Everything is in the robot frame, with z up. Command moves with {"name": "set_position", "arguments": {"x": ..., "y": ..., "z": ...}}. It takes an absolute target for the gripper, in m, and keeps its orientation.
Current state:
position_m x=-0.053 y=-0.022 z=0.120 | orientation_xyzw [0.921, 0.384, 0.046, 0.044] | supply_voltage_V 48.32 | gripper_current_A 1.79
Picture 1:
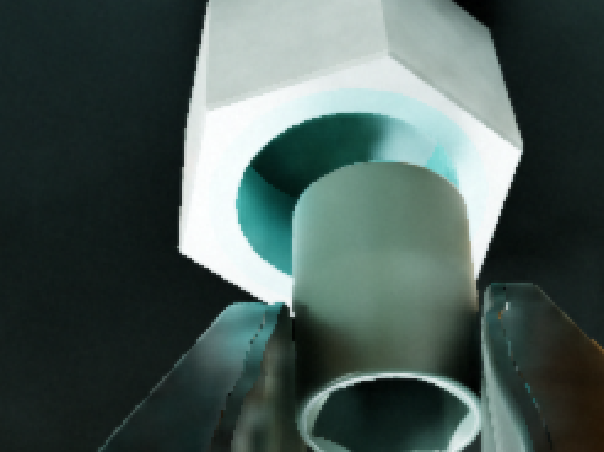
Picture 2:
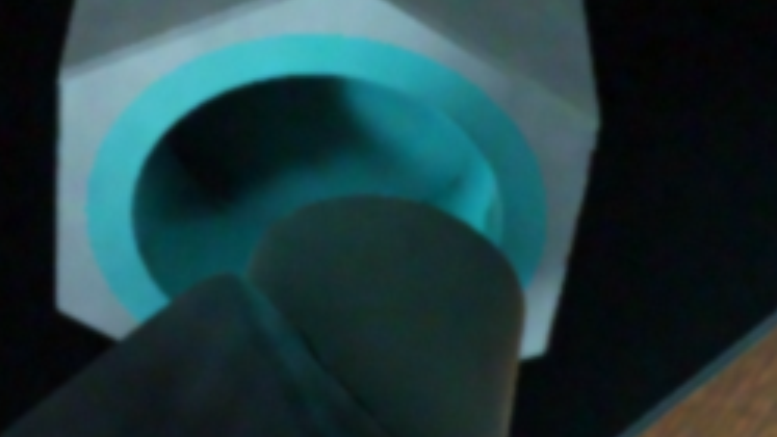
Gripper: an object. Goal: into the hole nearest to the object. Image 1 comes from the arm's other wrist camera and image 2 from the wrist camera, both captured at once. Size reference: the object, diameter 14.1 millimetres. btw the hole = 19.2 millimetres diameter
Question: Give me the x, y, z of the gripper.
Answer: x=-0.053 y=-0.022 z=0.120
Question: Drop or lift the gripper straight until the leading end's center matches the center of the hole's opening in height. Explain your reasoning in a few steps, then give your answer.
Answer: Now at x=-0.053 y=-0.022 z=0.120
Move by x=0.000 y=0.000 z=-0.005
x: -0.053 + 0.000 = -0.053
y: -0.022 + 0.000 = -0.022
z: 0.120 - 0.005 = 0.115
Answer: {"name": "set_position", "arguments": {"x": -0.053, "y": -0.022, "z": 0.115}}
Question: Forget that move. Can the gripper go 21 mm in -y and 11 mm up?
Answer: {"name": "set_position", "arguments": {"x": -0.053, "y": -0.043, "z": 0.131}}
